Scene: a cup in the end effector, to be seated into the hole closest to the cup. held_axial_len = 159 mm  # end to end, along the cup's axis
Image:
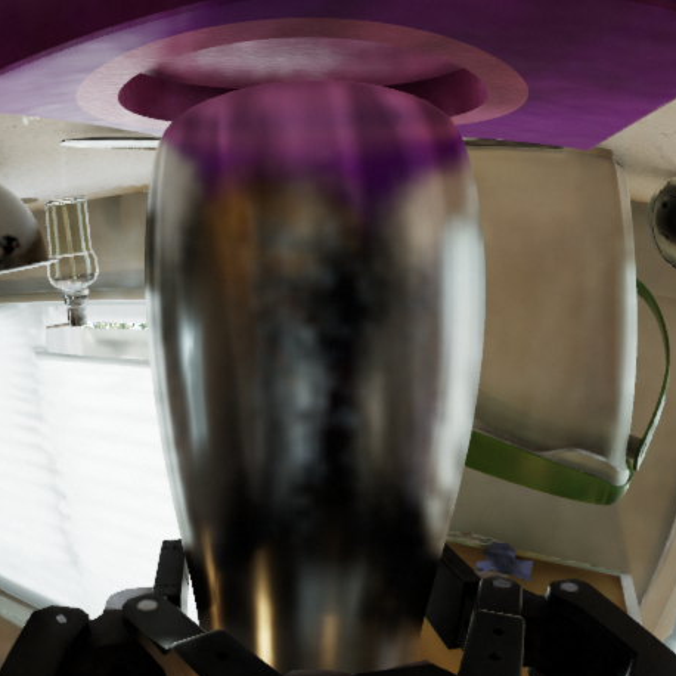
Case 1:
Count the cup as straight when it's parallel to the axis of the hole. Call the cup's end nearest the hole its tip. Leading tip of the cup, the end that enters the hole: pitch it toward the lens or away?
Toward the lens
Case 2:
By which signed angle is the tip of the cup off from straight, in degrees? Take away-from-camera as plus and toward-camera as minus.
+9°
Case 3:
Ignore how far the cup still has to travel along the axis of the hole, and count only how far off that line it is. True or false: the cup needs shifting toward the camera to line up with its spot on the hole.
True
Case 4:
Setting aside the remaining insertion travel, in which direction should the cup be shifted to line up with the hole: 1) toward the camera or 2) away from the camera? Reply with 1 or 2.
1
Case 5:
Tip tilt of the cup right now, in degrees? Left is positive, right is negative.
+2°
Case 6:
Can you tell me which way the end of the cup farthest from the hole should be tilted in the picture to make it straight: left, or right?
Left
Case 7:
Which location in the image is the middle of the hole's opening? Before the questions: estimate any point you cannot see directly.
x=305, y=96
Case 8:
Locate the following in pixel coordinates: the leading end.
x=310, y=135
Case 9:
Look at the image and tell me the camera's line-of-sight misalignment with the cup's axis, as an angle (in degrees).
71
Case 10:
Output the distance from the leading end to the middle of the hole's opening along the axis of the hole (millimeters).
8.1
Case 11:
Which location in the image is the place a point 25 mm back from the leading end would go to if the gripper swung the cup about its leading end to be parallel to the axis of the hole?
x=314, y=227
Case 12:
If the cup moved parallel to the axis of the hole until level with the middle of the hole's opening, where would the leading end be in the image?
x=308, y=106
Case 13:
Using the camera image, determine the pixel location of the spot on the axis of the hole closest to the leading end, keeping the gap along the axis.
x=306, y=127
